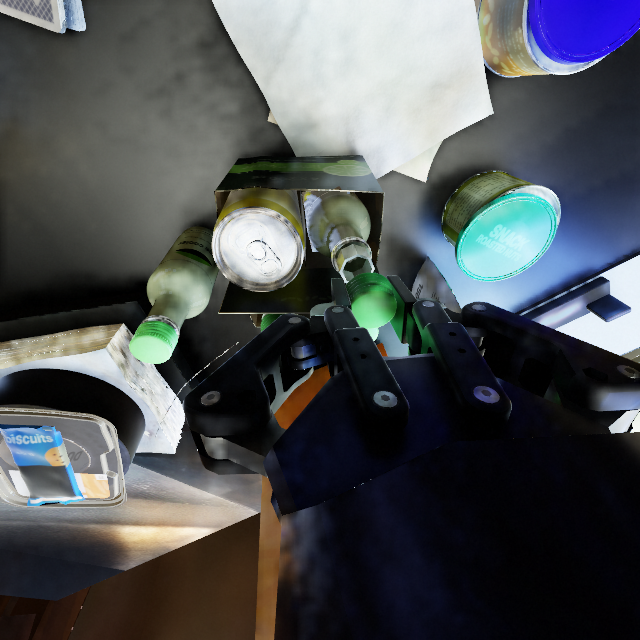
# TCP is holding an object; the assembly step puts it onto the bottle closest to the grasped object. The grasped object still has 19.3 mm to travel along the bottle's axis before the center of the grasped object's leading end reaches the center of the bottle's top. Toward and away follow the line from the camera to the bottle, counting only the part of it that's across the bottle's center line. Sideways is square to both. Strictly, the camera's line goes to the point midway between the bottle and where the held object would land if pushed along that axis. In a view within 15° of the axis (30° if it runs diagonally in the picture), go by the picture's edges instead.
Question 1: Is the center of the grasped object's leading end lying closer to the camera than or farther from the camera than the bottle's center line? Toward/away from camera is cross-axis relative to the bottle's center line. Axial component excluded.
Farther
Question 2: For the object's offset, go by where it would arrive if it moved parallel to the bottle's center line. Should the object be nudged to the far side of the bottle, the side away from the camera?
No
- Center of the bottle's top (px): [357, 270]
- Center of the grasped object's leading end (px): [366, 291]
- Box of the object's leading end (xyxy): [342, 270, 390, 309]
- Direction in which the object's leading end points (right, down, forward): [-0.05, -0.66, 0.75]
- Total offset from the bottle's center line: 2 mm
